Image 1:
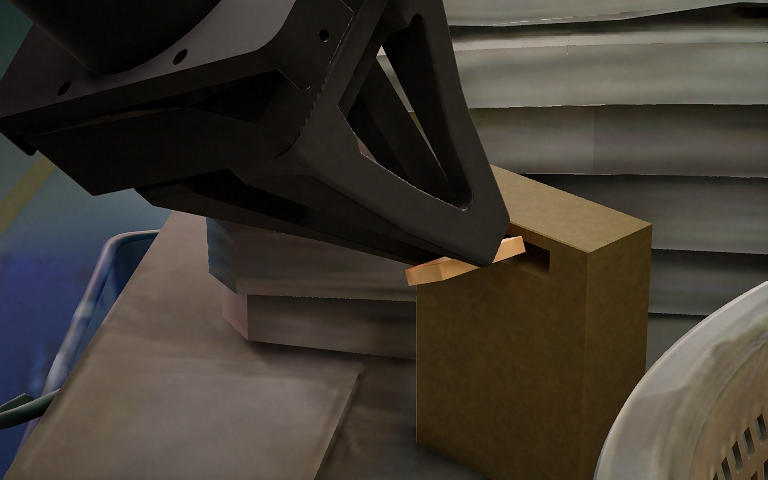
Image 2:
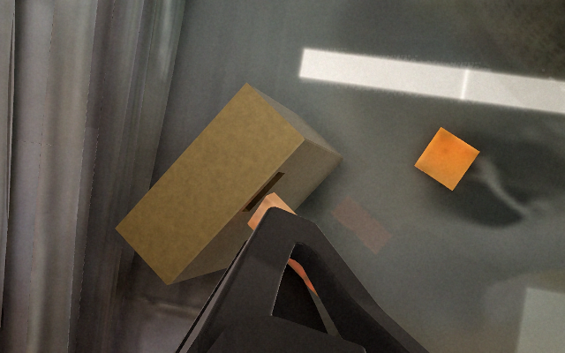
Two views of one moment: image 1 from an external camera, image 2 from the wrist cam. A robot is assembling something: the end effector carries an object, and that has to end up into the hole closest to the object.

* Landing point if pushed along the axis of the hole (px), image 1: x=515, y=243
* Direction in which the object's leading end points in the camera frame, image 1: [0.70, -0.22, 0.68]
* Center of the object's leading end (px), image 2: x=260, y=208
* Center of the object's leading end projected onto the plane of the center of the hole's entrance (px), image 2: x=253, y=200
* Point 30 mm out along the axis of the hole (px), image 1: x=436, y=295
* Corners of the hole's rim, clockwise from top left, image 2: x=278, y=171, x=285, y=173, x=249, y=211, x=241, y=211
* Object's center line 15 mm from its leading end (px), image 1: x=463, y=261
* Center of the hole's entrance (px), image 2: x=263, y=192
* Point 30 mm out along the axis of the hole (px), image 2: x=339, y=268
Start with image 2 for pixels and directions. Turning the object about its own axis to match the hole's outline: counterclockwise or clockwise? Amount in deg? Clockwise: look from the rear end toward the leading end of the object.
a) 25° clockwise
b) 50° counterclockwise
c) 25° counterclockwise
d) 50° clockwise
a
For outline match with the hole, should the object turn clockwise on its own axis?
Yes
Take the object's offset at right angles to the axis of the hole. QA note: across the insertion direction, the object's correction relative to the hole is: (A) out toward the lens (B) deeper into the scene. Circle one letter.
B
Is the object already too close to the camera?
Yes
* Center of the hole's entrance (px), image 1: x=525, y=256
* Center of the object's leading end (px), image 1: x=506, y=246
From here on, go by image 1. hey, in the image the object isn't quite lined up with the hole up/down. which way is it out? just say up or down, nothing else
up
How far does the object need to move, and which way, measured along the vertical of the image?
4 mm toward the bottom
